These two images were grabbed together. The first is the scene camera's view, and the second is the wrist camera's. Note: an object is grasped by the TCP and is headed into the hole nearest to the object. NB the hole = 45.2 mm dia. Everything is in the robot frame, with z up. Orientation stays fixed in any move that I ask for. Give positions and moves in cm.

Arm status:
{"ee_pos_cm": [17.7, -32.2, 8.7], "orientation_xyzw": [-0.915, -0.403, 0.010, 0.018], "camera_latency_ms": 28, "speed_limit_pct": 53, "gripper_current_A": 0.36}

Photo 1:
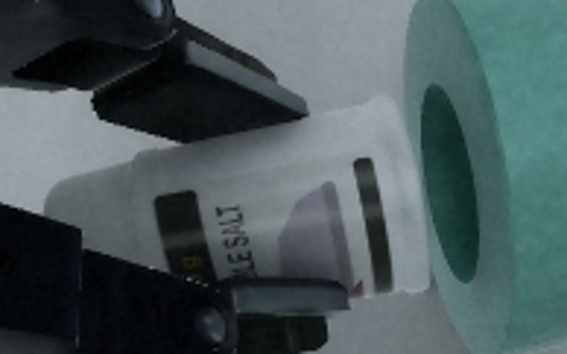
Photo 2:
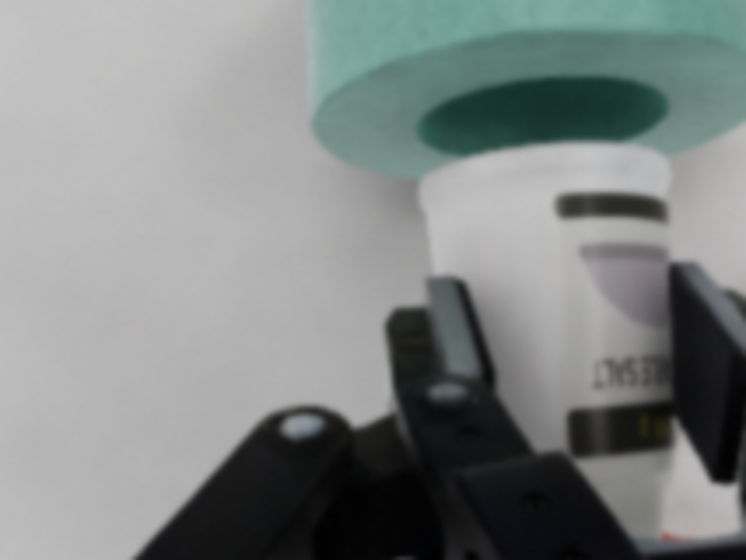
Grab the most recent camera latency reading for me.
28 ms
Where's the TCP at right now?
[17.7, -32.2, 8.7]
